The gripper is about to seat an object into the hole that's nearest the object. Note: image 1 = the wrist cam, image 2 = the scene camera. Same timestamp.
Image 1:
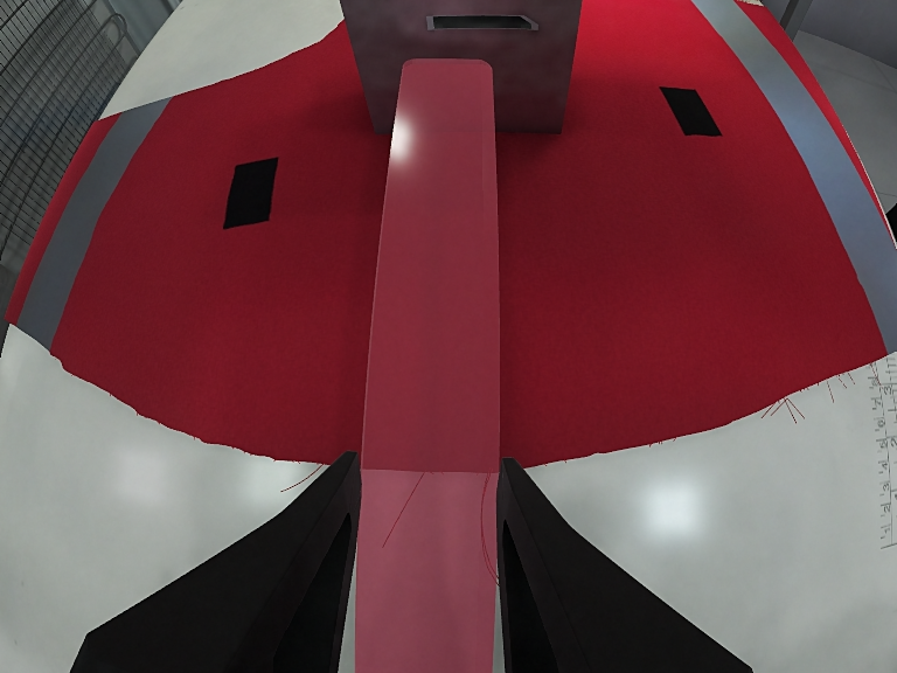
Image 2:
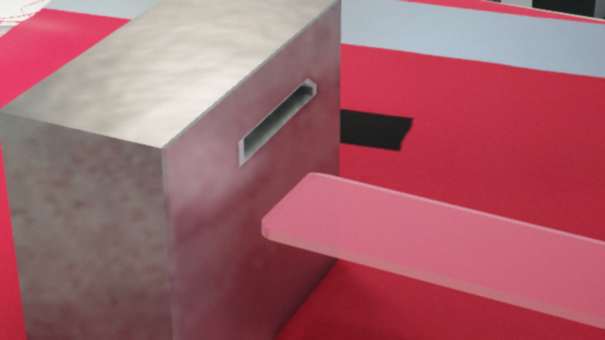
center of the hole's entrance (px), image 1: (482, 21)
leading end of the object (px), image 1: (447, 61)
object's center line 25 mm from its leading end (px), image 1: (445, 101)
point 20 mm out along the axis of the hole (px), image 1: (482, 48)
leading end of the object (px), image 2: (286, 199)
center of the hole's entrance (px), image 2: (279, 116)
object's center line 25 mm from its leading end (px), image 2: (385, 224)
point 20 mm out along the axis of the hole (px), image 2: (356, 132)
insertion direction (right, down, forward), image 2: [-0.91, -0.20, 0.37]
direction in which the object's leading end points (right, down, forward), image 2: [-0.91, -0.22, 0.35]
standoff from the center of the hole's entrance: 8.3 mm
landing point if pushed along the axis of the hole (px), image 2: (255, 191)
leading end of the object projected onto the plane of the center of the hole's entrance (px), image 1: (448, 49)
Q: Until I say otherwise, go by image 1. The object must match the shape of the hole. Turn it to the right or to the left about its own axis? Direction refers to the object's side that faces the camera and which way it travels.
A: left
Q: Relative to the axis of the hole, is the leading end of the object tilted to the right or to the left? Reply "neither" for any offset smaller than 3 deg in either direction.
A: neither
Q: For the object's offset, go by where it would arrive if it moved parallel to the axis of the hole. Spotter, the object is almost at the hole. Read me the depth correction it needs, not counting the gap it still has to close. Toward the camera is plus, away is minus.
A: +14.9 mm
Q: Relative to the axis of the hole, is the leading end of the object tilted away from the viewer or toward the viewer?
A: toward
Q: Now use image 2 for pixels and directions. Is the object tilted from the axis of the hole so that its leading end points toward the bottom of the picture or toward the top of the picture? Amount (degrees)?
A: 1 deg up
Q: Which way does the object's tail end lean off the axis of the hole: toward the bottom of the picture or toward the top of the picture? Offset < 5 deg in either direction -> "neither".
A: neither
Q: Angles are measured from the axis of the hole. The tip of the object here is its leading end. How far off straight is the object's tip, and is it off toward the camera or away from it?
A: 2°, toward the camera
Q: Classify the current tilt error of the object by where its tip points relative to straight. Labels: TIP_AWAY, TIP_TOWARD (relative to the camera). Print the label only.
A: TIP_TOWARD
